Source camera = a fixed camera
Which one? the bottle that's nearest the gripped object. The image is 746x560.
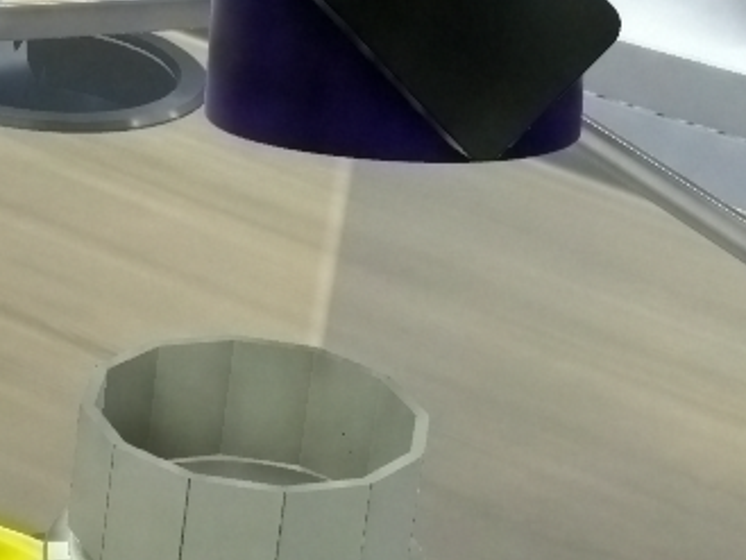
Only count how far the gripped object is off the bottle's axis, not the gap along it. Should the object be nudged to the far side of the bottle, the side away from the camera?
No
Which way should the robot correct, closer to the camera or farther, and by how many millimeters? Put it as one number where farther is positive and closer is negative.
-30 mm
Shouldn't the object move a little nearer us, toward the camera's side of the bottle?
Yes
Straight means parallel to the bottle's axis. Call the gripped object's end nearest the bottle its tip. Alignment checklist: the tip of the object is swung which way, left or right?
right
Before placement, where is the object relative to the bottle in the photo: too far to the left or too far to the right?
It's too far to the right.
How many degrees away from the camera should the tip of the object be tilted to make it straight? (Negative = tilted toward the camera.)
8°
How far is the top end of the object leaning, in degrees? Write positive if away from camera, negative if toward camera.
+8°
